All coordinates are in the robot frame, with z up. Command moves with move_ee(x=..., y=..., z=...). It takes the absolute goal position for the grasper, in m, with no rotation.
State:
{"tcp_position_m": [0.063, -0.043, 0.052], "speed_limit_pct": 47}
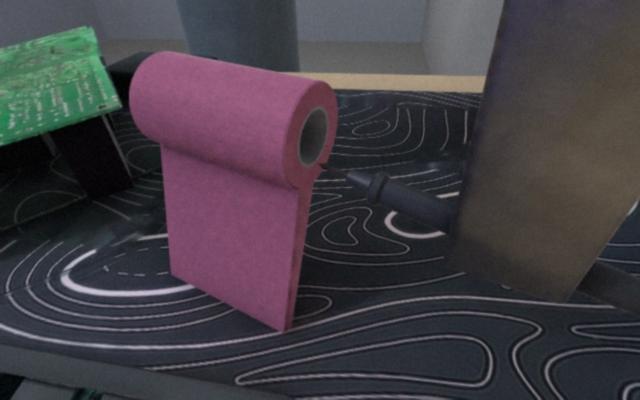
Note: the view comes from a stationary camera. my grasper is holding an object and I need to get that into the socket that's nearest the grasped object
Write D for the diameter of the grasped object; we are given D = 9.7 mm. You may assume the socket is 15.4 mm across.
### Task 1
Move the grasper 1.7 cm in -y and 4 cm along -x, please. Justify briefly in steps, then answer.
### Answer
Now at [0.063, -0.043, 0.052]
Move by [-0.040, -0.017, 0.000]
x: 0.063 - 0.040 = 0.023
y: -0.043 - 0.017 = -0.060
z: 0.052 + 0.000 = 0.052
Answer: move_ee(x=0.023, y=-0.060, z=0.052)
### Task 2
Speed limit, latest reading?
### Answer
47%
